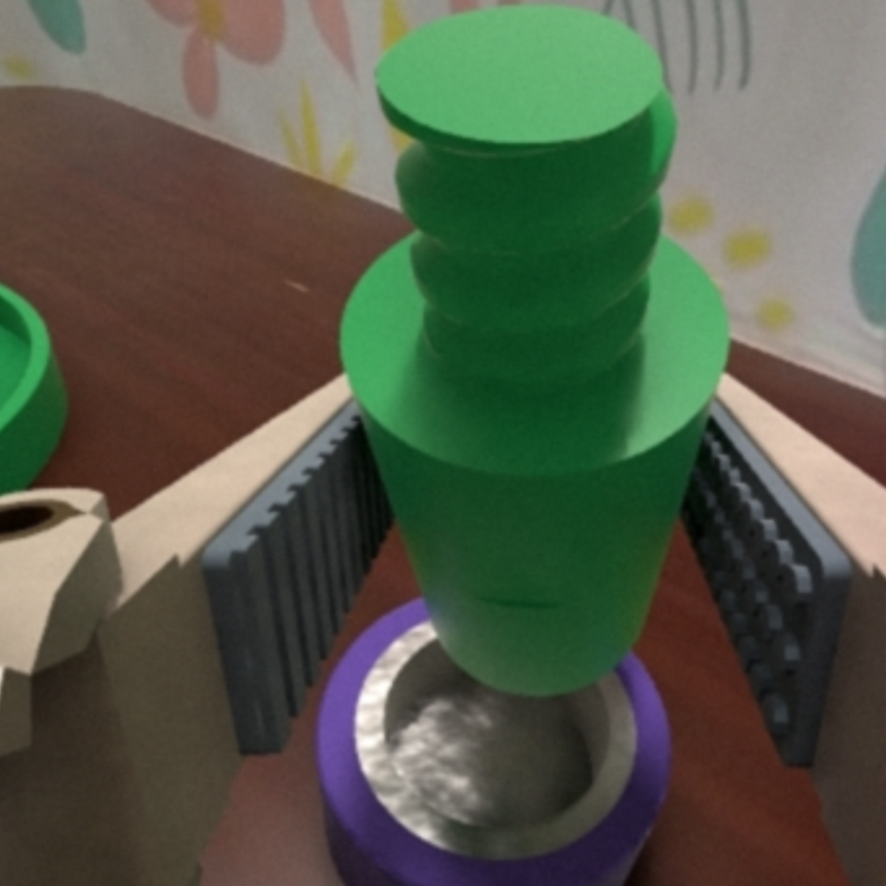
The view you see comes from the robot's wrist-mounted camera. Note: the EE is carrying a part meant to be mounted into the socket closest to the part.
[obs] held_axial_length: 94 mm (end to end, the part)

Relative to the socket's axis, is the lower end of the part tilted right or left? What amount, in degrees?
Right, 5°
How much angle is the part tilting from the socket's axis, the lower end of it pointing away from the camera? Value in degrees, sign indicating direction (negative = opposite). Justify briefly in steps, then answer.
If it were straight, the part would be seen about 44° from end-on
It's seen about 26° from end-on
Its upper end leans 44 - 26 = 18° toward the camera, so its lower end points away from the camera
Final answer: 18
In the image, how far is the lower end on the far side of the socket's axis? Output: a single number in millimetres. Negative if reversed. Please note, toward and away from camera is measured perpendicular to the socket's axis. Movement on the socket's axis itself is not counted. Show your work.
Lower end at [537, 585], socket at [498, 713]
Gap along the axis ≈ 22.6 mm
Pushed straight in, it lands at [523, 659]
Its miss has a component of 57.5 px away from the camera
Scale that way ≈ 4.17 px/mm
Offset = 57.5 / 4.17 = 13.8 mm
Final answer: 13.8
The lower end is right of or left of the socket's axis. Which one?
Right
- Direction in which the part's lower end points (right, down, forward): [0.02, 0.56, 0.83]
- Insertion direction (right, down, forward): [-0.13, 0.78, 0.61]
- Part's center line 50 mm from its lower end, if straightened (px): [584, 347]
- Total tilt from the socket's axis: 20°
